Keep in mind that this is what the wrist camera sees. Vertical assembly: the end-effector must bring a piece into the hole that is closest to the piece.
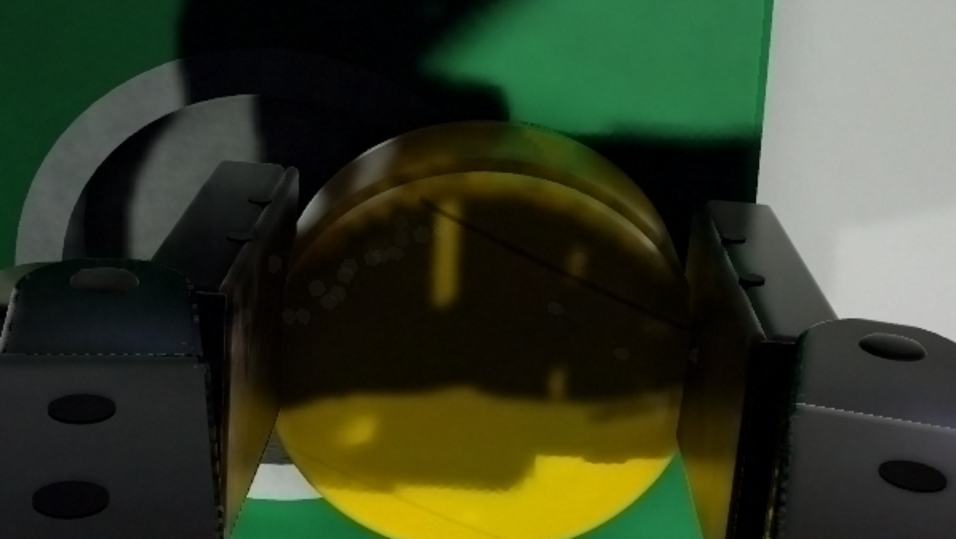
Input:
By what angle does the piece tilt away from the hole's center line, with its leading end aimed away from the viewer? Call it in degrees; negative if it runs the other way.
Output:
-1
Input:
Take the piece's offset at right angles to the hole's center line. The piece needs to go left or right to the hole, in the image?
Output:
Left
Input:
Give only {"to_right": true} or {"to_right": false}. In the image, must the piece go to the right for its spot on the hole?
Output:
{"to_right": false}
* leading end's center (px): [479, 306]
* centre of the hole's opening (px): [272, 290]
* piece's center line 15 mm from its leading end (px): [481, 388]
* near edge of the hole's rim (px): [283, 95]
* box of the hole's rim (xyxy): [62, 94, 481, 464]
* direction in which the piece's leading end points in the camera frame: [0.01, -0.46, 0.89]
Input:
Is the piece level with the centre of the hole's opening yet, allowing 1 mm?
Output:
yes
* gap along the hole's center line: 0.6 mm
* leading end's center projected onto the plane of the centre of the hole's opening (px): [479, 303]
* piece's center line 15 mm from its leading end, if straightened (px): [482, 386]
